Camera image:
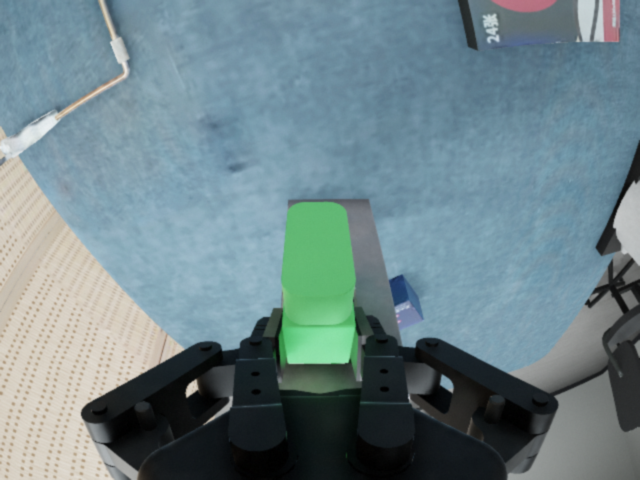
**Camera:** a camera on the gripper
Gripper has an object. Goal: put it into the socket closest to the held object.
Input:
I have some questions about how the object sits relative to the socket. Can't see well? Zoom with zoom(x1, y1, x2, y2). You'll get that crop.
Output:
zoom(230, 190, 480, 440)
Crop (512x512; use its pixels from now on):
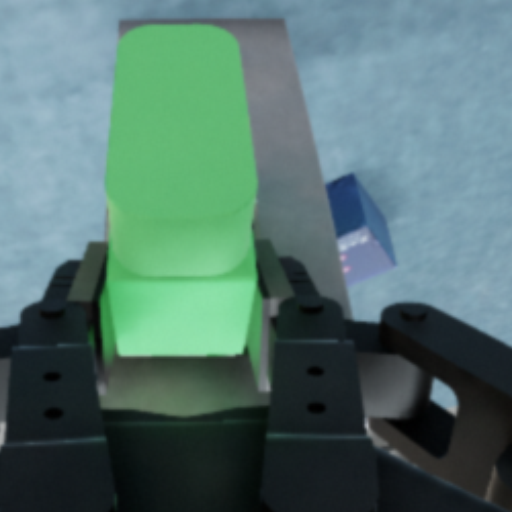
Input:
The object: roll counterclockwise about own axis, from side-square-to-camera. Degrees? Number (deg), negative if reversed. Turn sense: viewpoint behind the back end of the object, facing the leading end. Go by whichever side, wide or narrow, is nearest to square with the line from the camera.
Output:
1.8
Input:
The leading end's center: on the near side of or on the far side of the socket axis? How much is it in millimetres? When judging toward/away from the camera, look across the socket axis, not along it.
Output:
Near side, 3.5 mm
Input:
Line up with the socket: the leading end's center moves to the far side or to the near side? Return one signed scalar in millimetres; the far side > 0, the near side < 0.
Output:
3.5
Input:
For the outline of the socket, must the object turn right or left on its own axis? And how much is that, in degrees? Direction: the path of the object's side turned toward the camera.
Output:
Right, 0.6°
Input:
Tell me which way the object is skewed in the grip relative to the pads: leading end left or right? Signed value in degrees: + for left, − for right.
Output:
0.9
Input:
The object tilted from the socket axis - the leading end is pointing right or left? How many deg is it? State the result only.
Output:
Left, 0.3°
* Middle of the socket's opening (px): [207, 254]
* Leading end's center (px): [179, 254]
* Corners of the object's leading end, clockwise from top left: [126, 170], [228, 170], [244, 355], [118, 357]
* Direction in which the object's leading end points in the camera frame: [-0.02, 0.74, 0.67]
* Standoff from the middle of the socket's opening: 4.8 mm
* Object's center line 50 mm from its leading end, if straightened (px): [180, 128]
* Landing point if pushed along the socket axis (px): [179, 263]
